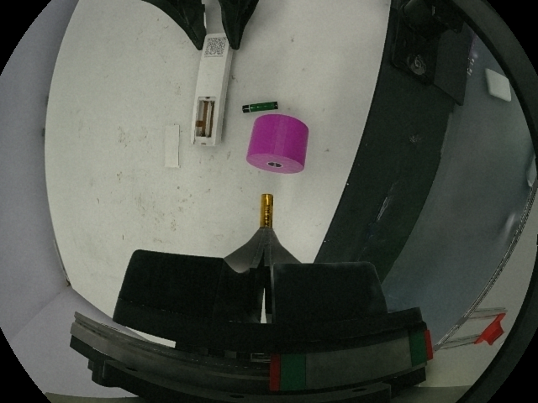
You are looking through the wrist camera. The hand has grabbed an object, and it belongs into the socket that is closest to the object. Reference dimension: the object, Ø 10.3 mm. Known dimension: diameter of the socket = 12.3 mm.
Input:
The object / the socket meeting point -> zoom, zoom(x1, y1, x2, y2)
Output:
zoom(220, 130, 320, 230)
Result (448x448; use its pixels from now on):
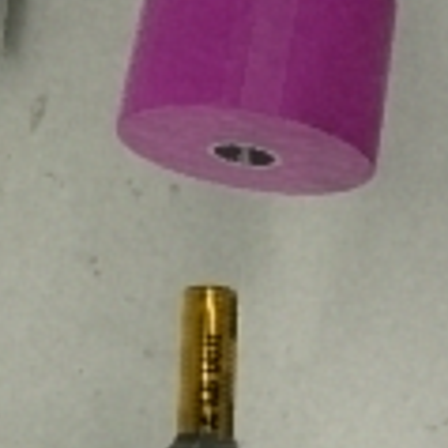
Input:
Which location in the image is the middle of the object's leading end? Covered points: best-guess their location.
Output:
[210, 290]
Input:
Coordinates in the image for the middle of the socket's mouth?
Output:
[244, 155]
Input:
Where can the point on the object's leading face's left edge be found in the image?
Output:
[181, 288]
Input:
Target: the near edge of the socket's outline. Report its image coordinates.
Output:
[246, 145]
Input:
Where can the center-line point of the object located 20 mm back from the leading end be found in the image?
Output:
[206, 400]
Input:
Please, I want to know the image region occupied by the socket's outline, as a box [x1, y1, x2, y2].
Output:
[213, 144, 275, 165]
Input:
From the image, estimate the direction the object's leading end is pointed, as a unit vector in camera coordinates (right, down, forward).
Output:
[0.03, -0.99, 0.17]
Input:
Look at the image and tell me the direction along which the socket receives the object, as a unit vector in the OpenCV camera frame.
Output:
[0.17, -0.98, 0.12]
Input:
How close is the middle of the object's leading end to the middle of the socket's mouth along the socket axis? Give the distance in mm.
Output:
28.9 mm
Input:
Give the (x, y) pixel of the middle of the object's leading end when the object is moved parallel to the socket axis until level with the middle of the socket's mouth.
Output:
[237, 139]
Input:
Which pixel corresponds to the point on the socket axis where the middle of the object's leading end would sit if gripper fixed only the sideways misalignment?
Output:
[219, 298]
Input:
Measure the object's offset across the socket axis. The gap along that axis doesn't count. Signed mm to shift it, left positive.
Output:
-1.9 mm
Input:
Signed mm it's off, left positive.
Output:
1.9 mm
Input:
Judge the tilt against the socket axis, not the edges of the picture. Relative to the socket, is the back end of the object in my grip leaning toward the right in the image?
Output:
Yes
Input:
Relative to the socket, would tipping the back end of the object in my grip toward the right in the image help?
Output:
No
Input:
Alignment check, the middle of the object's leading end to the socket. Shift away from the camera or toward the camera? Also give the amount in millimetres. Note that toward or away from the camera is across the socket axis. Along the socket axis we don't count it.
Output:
Unclear from this view: somewhere between 1.0 mm away and 12.0 mm away. A closer look or another angle would help.
